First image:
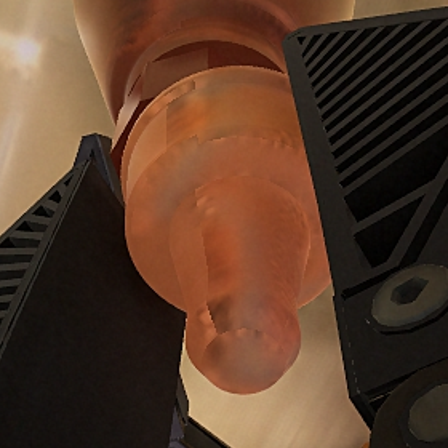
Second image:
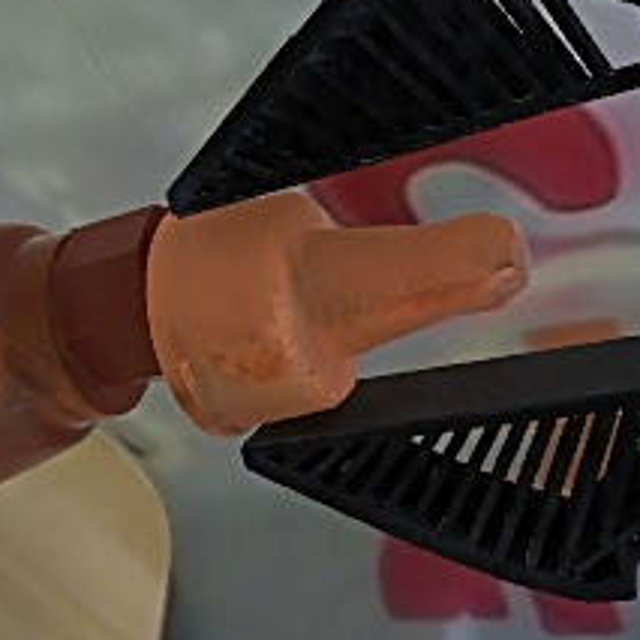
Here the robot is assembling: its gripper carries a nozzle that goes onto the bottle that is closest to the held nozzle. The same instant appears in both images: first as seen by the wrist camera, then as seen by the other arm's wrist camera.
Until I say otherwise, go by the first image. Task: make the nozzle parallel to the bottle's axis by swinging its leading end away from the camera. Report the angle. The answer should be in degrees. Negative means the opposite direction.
-2
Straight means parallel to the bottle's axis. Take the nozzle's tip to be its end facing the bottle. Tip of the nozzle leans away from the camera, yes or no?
Yes
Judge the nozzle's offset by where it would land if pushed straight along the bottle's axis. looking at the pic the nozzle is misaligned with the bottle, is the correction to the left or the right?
to the left
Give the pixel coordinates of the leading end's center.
[237, 172]
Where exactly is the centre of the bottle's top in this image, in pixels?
[196, 163]
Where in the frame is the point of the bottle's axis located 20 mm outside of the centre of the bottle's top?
[193, 239]
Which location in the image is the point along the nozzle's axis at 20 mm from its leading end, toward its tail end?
[241, 247]
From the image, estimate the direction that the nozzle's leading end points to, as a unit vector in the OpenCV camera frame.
[0.04, -0.47, 0.88]
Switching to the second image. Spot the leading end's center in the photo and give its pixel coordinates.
[203, 323]
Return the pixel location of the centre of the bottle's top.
[184, 288]
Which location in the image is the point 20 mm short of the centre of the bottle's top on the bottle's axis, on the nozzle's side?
[317, 255]
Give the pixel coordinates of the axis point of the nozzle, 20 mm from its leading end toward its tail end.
[342, 294]
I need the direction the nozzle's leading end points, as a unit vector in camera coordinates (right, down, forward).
[-0.82, 0.16, 0.55]
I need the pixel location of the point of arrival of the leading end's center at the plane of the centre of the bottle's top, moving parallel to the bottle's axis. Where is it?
[186, 327]
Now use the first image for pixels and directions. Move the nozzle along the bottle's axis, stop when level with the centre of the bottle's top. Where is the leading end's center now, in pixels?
[236, 163]
